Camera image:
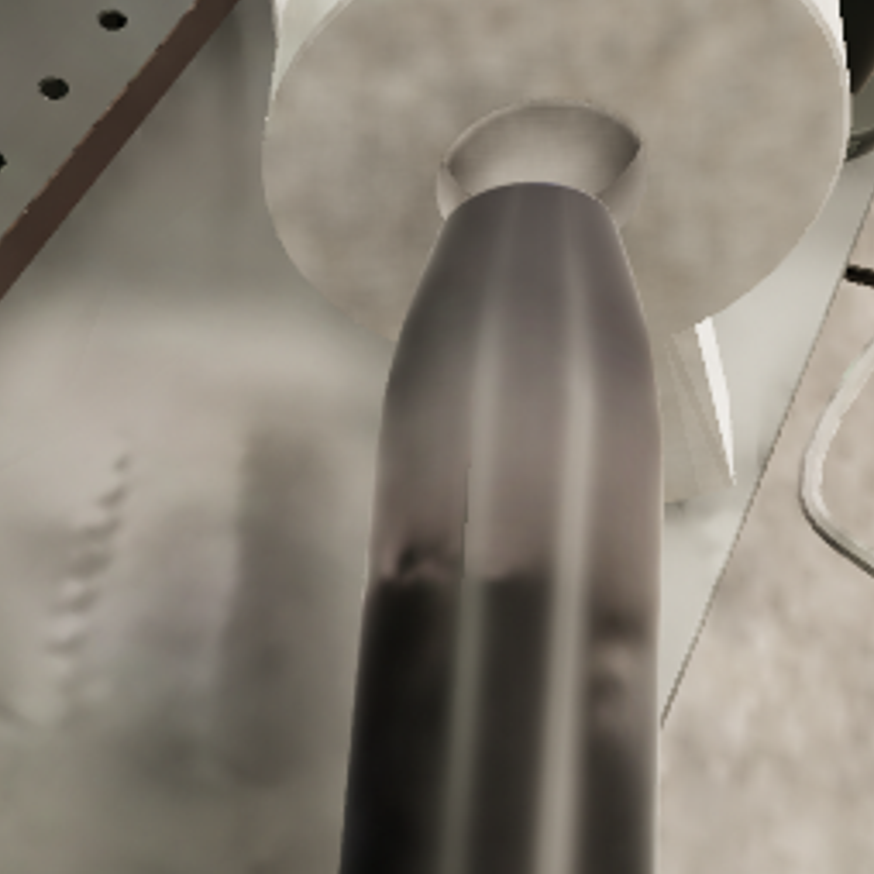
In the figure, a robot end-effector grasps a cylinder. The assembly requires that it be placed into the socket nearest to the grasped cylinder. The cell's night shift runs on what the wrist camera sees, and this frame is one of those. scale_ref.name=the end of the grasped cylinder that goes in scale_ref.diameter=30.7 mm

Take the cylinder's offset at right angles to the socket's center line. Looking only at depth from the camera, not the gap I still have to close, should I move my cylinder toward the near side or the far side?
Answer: Toward the far side.
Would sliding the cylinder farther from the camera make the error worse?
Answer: No
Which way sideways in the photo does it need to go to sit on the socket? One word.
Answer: right
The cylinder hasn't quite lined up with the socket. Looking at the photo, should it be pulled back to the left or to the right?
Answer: It should be pulled back to the right.
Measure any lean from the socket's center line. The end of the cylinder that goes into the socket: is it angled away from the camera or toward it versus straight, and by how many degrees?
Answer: Toward the camera, 10°
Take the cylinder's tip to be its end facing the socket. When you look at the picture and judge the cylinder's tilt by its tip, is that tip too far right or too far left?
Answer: The tip is too far right.
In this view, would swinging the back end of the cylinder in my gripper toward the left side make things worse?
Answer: Yes
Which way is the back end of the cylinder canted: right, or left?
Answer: It's canted left.
